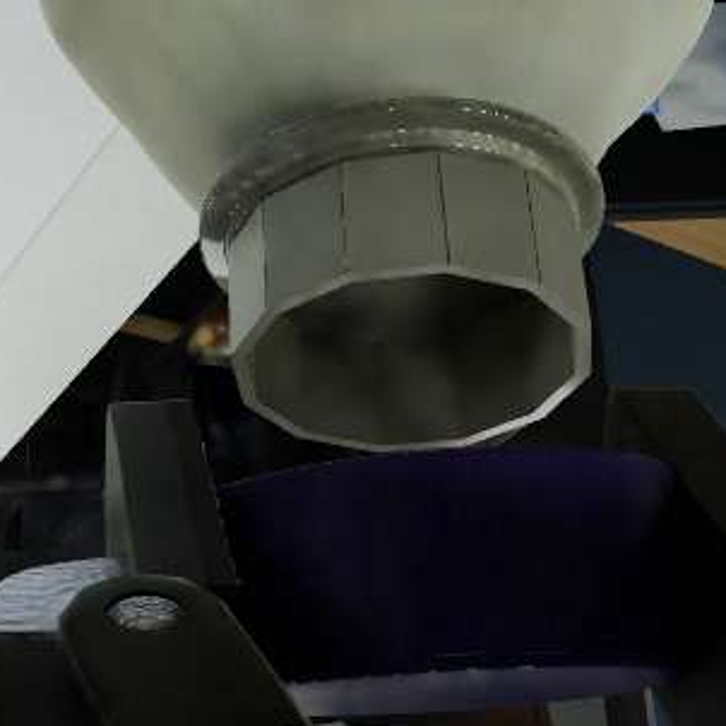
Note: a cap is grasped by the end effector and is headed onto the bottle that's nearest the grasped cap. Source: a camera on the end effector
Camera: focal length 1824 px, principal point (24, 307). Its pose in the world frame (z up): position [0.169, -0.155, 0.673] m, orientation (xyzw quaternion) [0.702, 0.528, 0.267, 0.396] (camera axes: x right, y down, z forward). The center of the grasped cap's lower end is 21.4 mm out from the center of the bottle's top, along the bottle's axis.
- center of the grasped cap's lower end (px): (420, 494)
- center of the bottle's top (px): (411, 366)
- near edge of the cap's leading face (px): (417, 443)
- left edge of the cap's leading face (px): (182, 510)
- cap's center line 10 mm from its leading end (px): (432, 611)
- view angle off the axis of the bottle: 59 degrees
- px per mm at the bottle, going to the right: 10.4
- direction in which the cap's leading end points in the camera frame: [-0.03, -0.96, 0.29]
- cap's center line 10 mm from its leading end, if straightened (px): (429, 602)
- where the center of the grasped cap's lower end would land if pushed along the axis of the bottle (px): (403, 286)
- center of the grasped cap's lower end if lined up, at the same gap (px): (427, 564)
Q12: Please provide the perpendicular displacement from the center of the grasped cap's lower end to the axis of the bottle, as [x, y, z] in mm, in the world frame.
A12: [14.2, -1.2, 0.0]
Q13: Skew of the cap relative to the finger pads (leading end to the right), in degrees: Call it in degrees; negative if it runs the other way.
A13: 0
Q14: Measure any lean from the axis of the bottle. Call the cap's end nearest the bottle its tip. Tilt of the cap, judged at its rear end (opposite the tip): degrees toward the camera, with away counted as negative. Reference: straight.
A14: -16°
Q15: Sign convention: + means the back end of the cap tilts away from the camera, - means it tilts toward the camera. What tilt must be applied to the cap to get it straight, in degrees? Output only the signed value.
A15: -16
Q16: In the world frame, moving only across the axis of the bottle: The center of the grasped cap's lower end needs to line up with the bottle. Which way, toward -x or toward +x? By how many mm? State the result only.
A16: 14.2 mm +x
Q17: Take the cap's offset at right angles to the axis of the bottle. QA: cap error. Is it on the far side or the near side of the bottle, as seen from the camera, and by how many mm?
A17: Near side, 14.3 mm
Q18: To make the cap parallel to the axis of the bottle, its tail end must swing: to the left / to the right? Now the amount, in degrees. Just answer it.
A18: 1 degree left
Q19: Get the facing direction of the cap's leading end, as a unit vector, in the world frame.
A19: [-0.28, 0.01, -0.96]
